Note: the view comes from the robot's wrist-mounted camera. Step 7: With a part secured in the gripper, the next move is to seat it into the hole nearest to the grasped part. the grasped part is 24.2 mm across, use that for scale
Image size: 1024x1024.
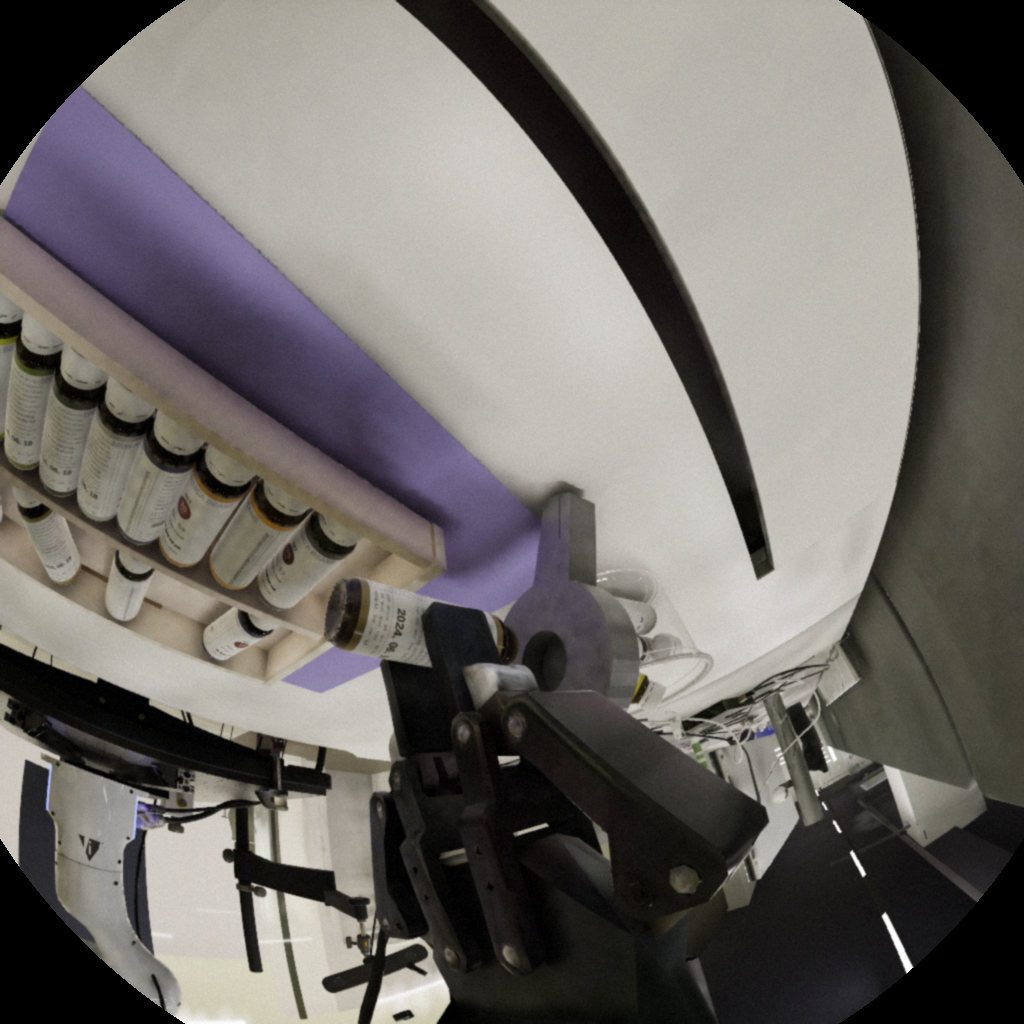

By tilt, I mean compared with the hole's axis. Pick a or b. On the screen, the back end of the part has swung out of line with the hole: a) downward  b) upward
b
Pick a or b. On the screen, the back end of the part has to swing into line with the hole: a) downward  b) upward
a
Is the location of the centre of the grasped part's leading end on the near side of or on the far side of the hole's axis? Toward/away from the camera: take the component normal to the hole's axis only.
Far side
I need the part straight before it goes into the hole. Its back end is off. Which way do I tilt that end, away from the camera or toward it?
Away from the camera.
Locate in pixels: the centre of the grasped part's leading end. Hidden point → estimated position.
(503, 647)
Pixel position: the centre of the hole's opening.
(542, 662)
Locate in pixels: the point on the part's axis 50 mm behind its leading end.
(390, 623)
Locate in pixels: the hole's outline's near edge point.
(566, 665)
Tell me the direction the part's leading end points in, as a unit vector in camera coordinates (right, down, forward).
[0.74, 0.33, 0.58]
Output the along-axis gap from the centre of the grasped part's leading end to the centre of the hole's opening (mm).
17.6 mm
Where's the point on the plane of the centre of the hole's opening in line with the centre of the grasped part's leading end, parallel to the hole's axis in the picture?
(537, 651)
